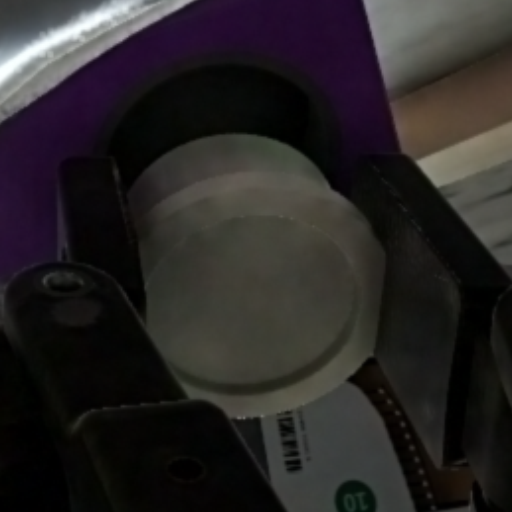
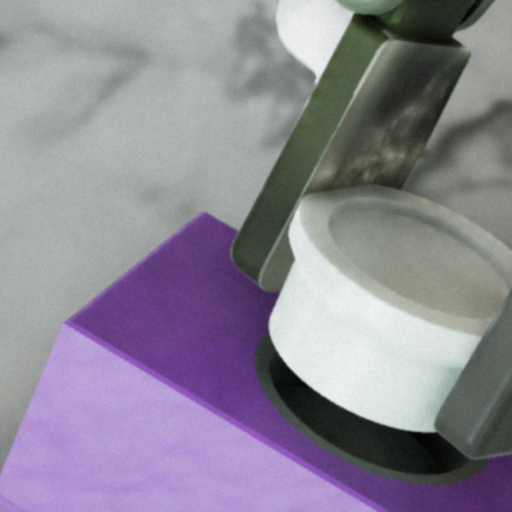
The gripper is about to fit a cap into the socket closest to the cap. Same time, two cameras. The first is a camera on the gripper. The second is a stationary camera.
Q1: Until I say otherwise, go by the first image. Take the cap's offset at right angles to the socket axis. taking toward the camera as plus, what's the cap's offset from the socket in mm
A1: -5.2 mm
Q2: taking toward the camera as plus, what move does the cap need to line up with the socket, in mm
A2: +5.2 mm
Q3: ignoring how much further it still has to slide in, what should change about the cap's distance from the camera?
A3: make it closer
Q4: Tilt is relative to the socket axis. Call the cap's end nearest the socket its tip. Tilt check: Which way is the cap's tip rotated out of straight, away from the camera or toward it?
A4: The tip is rotated 2° away from the camera.
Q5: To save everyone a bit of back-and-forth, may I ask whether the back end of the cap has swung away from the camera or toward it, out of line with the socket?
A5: Toward
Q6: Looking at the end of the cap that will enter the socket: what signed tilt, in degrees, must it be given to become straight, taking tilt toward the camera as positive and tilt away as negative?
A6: 2°
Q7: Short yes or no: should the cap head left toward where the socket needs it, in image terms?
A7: No
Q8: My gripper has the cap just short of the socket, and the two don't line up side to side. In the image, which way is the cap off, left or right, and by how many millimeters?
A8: Left, 1.7 mm
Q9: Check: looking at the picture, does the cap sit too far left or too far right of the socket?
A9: Too far left
